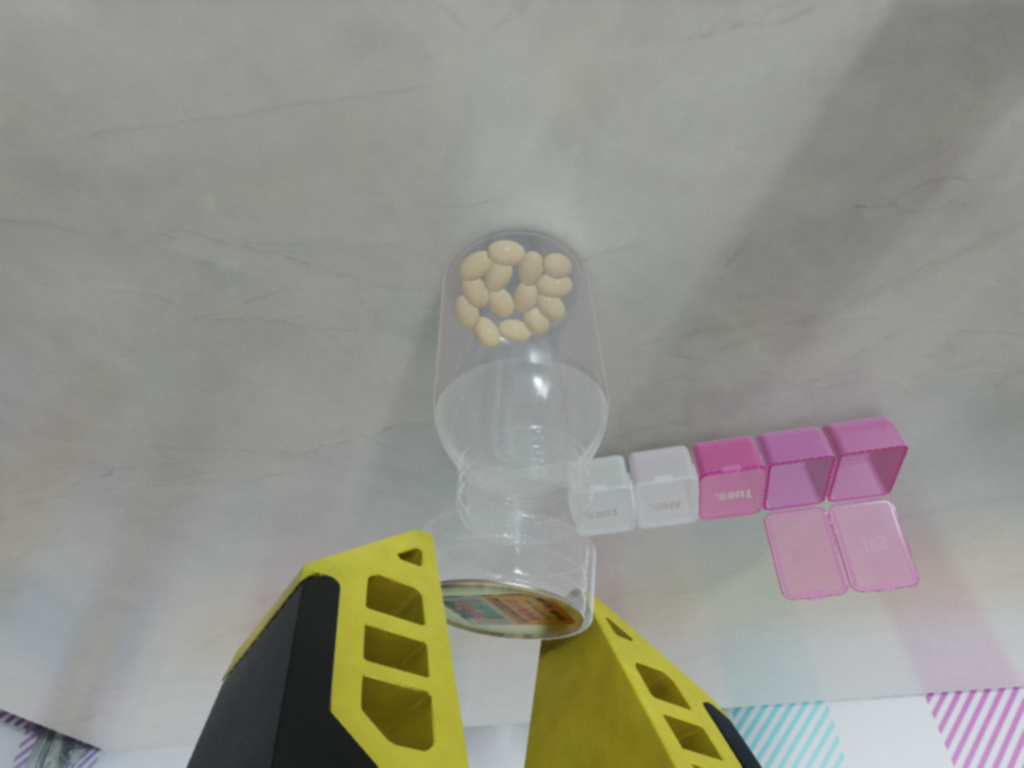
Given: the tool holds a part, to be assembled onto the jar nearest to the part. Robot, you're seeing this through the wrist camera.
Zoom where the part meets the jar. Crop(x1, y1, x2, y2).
crop(320, 370, 680, 730)
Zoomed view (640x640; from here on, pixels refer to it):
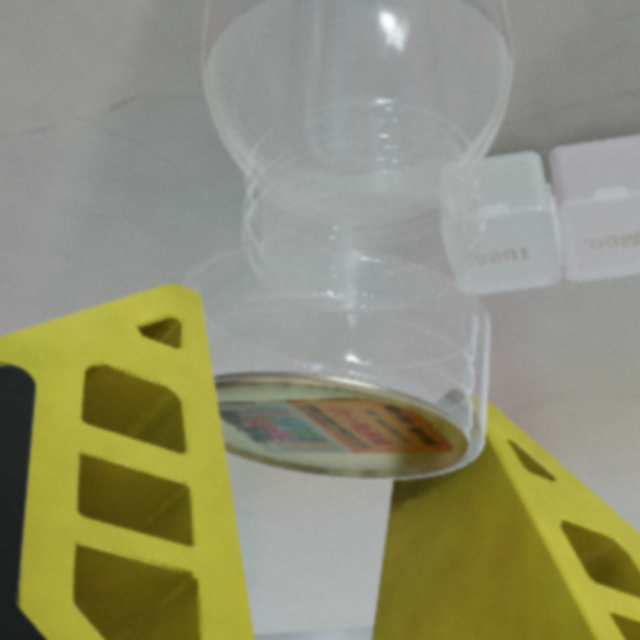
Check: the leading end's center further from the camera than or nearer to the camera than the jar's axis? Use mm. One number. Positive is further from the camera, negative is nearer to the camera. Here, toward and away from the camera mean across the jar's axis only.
-11.6
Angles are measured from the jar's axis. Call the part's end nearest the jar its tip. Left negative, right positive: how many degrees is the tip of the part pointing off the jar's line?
8.2°
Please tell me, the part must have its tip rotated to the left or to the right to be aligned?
To the left.
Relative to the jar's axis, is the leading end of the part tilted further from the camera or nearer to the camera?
Nearer
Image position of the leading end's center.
x=335, y=312
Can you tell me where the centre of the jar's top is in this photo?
x=365, y=256
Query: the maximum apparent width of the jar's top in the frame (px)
236
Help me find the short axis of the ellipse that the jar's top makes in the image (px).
123
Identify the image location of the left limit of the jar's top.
x=247, y=260
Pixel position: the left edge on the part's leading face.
x=183, y=297
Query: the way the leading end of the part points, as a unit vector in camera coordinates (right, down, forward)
[0.12, -0.80, 0.59]
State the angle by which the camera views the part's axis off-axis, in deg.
67.8
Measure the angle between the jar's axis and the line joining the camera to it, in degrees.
59.2
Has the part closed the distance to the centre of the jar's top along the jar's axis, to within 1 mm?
No
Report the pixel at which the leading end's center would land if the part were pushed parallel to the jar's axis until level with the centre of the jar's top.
x=332, y=212
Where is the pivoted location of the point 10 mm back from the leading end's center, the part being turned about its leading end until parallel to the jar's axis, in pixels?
x=336, y=388
